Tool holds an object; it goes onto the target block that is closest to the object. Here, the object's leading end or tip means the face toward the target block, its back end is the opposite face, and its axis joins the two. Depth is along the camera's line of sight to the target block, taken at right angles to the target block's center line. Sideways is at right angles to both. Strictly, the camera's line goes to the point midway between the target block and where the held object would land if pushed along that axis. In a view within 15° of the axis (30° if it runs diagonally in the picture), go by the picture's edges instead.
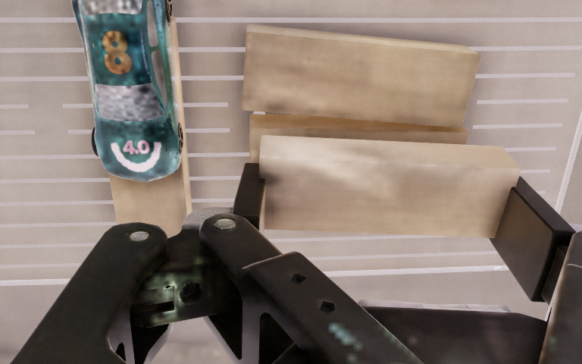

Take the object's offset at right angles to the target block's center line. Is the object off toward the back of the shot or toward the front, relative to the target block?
Toward the front
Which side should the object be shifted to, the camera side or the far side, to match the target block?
The far side, 1.5 mm.
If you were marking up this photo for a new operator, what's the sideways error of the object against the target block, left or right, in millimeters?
Right, 4.8 mm
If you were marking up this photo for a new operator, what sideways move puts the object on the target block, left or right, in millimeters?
Left, 4.8 mm
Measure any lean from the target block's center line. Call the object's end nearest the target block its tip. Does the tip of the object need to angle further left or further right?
Further left
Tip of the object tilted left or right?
Right
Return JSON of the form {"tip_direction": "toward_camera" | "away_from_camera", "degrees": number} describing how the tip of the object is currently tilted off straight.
{"tip_direction": "toward_camera", "degrees": 2.4}
